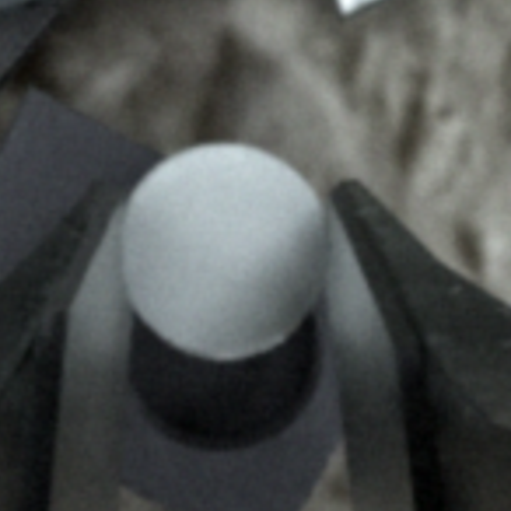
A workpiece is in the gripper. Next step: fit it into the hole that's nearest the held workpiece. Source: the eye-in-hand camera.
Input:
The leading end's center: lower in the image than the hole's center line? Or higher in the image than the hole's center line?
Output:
higher
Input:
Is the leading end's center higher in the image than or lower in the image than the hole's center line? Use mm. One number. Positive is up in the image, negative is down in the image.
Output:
14.7
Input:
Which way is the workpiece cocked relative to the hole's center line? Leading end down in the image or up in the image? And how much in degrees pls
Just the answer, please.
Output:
12° down
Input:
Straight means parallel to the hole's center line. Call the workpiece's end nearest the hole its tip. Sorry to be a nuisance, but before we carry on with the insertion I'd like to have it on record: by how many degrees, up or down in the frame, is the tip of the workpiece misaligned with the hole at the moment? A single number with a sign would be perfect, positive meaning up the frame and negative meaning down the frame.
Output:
-12°
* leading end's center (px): [224, 261]
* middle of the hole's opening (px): [220, 351]
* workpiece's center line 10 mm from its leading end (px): [223, 251]
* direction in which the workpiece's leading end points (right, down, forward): [0.03, 0.30, 0.95]
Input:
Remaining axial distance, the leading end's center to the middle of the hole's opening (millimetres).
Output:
Can't tell exactly from nearly end-on: about 1 to 18 mm. A side view would help.
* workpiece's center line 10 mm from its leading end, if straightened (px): [226, 266]
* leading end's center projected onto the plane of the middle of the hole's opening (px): [222, 259]
